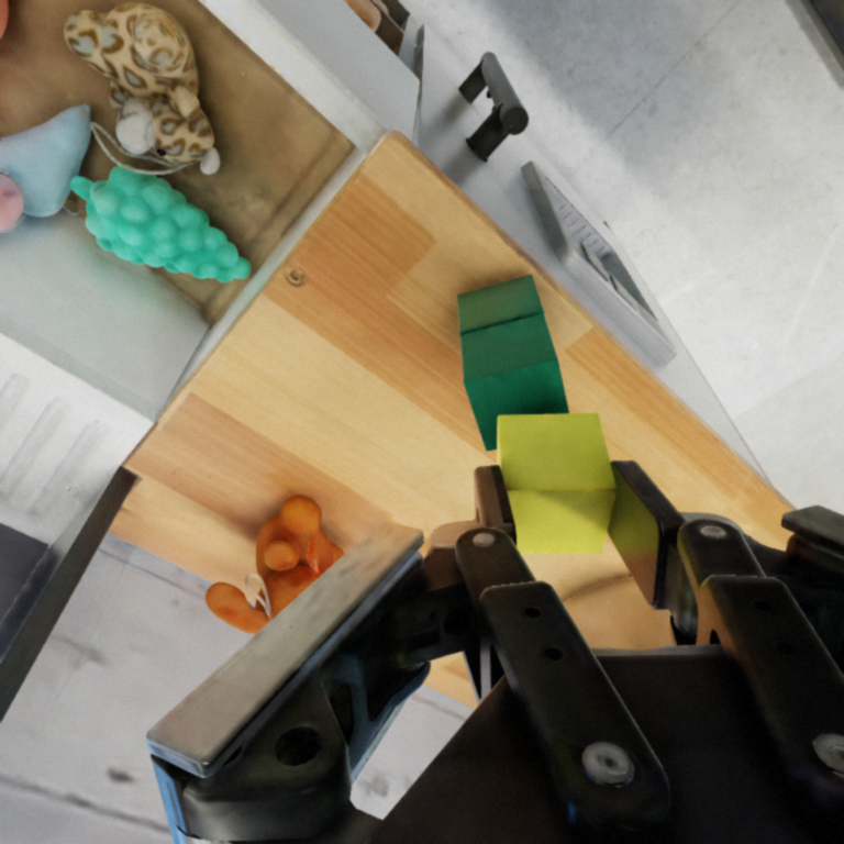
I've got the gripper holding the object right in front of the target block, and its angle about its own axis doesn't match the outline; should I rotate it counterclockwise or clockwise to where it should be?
Rotate it 14° counterclockwise.
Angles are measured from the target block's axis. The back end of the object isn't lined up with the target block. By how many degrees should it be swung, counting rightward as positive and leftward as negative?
+3°
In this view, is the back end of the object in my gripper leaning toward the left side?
Yes
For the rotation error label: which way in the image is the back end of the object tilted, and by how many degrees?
Left, 3°
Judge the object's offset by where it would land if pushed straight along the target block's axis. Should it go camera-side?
Yes.
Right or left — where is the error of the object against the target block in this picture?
Right
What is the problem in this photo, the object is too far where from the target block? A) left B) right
B
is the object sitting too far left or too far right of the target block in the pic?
too far right
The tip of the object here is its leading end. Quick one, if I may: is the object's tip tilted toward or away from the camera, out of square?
Toward
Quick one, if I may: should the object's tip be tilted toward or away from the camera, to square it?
Away
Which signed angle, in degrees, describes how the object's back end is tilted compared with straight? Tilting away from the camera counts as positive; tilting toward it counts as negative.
+4°
